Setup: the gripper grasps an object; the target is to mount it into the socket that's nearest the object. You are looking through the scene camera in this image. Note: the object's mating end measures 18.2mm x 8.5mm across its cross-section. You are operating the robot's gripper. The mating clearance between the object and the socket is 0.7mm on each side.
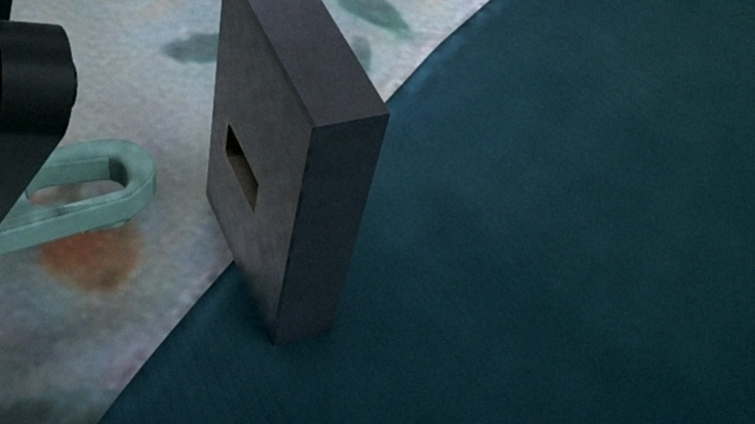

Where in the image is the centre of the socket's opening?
(241, 167)

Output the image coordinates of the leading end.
(154, 169)

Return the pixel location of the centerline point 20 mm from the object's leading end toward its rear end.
(59, 190)

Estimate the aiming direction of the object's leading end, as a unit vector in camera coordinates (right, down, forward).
[0.94, -0.24, 0.26]

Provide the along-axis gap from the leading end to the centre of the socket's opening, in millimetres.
19.7 mm

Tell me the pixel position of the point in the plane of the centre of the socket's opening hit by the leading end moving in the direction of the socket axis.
(243, 152)

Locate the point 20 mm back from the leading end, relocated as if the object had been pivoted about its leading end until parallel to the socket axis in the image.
(58, 187)

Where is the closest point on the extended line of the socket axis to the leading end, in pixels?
(153, 184)

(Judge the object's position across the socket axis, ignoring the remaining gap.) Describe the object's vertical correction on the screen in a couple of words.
Move it down

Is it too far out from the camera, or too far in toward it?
Too far in toward the camera, 4.0 mm.

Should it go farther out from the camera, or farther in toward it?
Farther out from the camera, 4.0 mm.

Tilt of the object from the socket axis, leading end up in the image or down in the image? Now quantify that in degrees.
up, 1°

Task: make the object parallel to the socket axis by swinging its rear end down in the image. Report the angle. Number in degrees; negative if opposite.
-1
